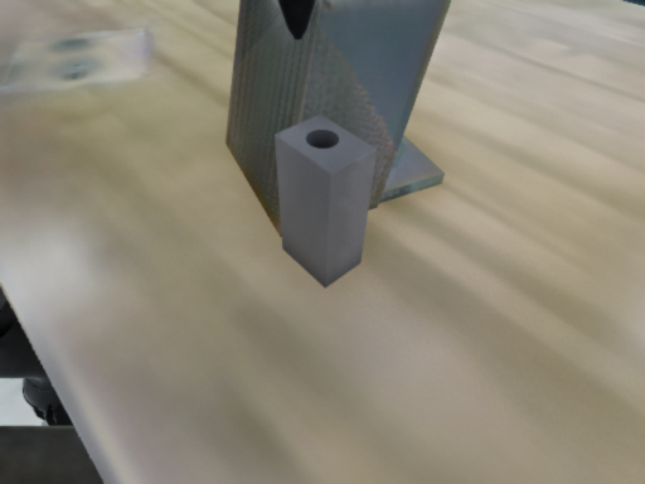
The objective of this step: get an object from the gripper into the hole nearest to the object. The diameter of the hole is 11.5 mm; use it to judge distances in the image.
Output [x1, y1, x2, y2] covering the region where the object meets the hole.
[190, 0, 400, 210]
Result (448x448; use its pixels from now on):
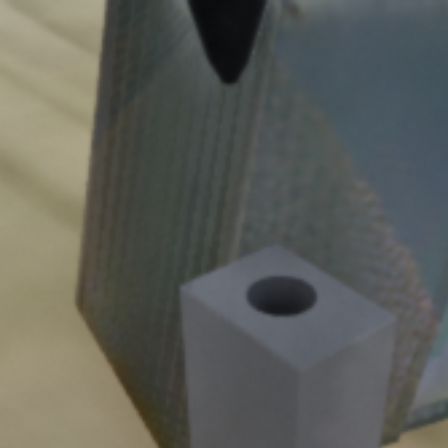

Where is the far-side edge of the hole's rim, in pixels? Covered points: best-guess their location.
[281, 276]

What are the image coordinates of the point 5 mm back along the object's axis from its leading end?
[228, 40]

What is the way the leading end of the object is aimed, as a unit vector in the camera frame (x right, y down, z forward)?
[-0.02, 0.67, 0.74]

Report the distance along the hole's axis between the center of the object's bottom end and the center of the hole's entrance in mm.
34 mm

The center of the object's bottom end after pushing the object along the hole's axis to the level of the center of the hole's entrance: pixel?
[233, 300]

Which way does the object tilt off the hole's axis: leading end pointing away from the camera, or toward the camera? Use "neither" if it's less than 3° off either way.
neither

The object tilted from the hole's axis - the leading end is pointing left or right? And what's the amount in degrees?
right, 1°

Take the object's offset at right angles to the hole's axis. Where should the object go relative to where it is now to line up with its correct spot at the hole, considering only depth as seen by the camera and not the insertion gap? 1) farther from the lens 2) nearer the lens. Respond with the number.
1

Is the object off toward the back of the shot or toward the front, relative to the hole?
Toward the front
